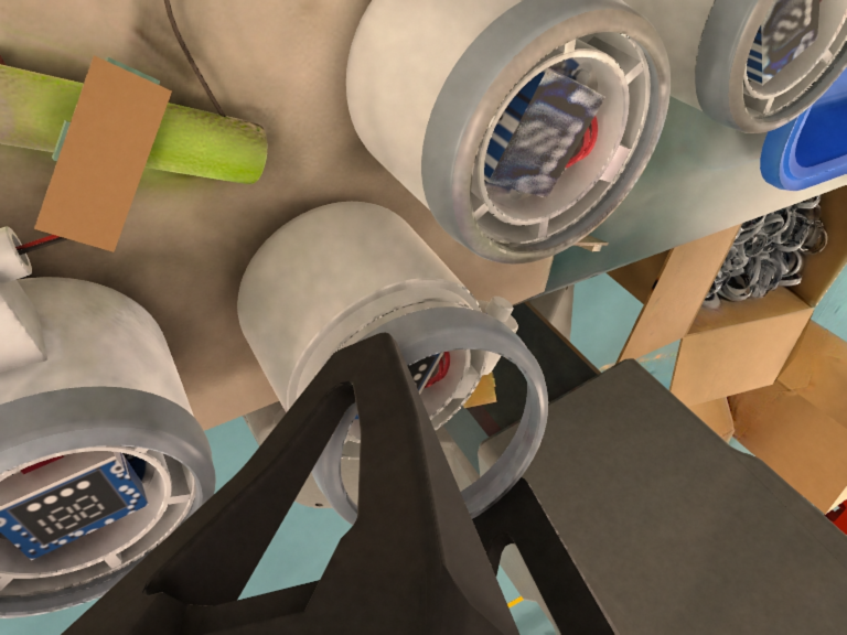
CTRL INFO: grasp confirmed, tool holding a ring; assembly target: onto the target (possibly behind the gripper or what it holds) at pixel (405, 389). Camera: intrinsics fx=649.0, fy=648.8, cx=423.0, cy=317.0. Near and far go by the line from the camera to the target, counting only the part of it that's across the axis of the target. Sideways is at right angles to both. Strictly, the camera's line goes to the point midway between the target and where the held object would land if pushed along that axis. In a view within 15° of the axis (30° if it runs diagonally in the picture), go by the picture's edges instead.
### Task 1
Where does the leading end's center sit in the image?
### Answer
(425, 418)

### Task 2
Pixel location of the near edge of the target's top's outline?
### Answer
(366, 335)

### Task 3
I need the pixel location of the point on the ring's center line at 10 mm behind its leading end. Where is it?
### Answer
(442, 441)

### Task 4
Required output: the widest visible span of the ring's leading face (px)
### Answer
247 px

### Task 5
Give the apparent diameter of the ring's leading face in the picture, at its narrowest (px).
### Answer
186 px

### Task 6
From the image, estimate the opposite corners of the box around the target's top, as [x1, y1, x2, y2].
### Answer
[311, 307, 489, 460]

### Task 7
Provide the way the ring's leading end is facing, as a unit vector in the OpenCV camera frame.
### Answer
[-0.38, -0.42, 0.82]

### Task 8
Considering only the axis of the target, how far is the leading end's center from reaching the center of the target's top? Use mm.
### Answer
11 mm

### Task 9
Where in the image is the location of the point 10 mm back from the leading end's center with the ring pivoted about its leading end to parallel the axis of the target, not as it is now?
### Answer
(447, 447)

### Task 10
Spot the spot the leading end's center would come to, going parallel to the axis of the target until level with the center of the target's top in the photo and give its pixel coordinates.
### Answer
(404, 388)

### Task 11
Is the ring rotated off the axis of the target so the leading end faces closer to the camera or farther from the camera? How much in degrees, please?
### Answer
farther, 16°

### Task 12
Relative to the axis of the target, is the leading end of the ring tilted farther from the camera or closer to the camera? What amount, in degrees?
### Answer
farther, 16°

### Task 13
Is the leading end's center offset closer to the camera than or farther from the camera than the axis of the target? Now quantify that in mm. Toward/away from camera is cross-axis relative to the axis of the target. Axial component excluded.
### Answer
0 mm
